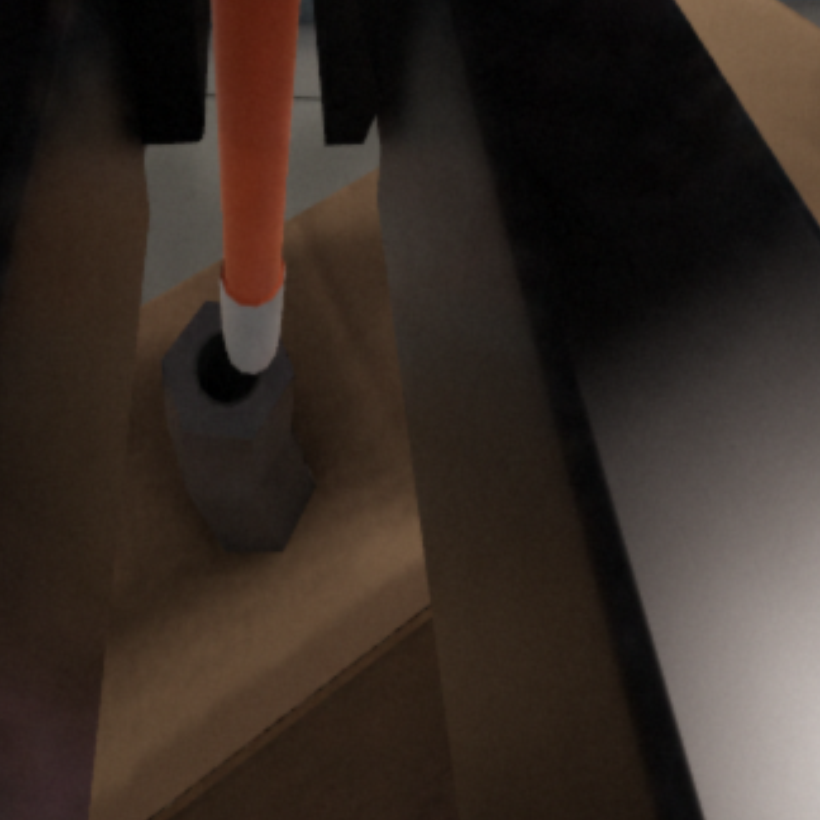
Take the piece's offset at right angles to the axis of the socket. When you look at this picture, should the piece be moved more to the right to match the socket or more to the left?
left
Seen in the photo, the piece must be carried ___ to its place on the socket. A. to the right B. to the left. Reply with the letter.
B
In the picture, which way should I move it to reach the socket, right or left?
left
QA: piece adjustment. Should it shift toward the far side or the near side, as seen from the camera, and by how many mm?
Far side, 9.7 mm
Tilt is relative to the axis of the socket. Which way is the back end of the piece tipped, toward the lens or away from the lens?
Toward the lens
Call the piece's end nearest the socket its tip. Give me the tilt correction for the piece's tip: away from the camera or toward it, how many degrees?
Toward the camera, 9°
